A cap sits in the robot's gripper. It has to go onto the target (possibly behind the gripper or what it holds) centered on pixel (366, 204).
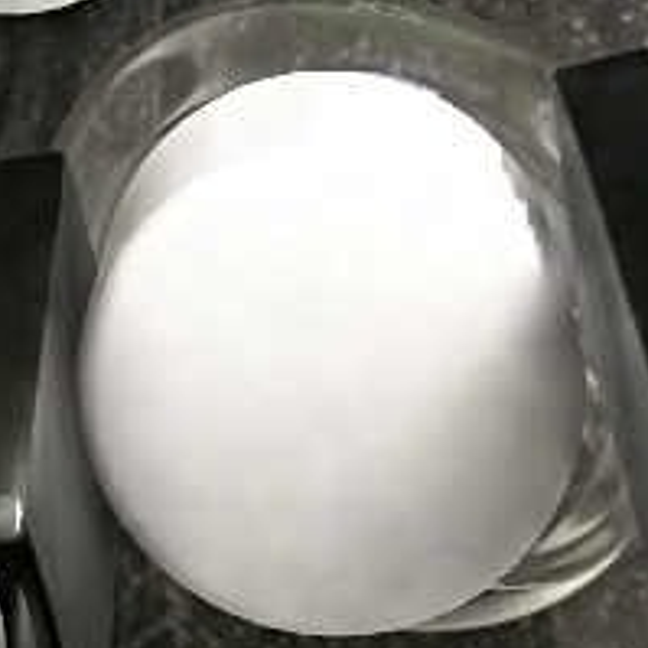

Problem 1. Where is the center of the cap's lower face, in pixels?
x=330, y=295
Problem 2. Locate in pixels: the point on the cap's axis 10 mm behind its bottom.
x=329, y=351
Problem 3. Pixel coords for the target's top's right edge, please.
x=505, y=203
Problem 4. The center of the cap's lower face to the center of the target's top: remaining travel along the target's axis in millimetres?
Can't tell exactly from nearly end-on: about 9 to 26 mm. A side view would help.
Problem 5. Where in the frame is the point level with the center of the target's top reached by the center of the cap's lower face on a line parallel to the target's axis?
x=329, y=313
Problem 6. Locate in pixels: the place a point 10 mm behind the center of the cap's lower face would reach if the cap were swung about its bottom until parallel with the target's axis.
x=331, y=277
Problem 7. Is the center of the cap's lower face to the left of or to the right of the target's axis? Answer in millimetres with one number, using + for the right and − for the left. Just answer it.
-3
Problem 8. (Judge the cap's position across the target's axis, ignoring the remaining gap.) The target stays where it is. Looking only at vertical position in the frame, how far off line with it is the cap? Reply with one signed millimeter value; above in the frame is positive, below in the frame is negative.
-8 mm
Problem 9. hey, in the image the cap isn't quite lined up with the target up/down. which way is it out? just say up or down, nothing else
down
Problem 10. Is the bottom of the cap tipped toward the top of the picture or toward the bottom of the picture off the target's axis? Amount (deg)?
Up, 27°
